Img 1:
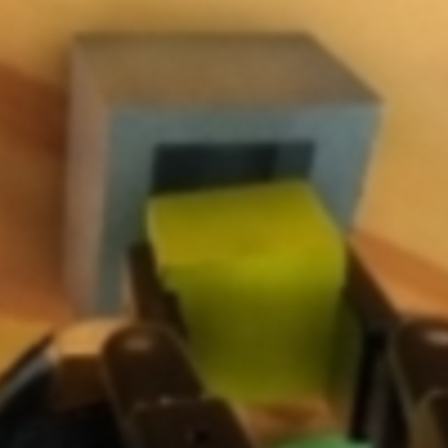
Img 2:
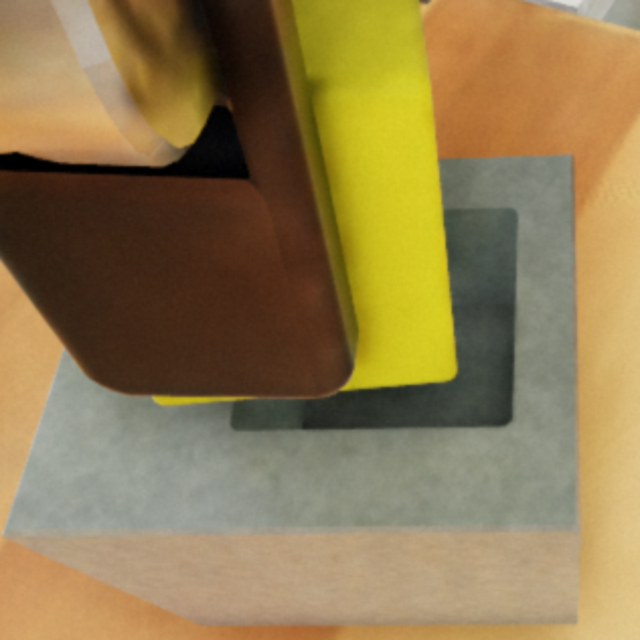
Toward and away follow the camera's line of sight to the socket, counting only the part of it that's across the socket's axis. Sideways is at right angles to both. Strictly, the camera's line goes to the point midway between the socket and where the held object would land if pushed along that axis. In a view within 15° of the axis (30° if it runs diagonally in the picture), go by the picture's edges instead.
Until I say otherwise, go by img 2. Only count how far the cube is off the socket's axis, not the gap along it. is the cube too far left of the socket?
yes
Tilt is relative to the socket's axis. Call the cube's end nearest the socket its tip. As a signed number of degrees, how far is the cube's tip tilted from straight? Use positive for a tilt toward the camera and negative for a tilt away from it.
+5°
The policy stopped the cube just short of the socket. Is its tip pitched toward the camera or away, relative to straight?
Its tip is pitched toward the camera.
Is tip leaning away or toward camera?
toward
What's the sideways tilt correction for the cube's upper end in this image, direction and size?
Left, 8°
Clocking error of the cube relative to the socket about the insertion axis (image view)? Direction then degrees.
CCW 9 deg
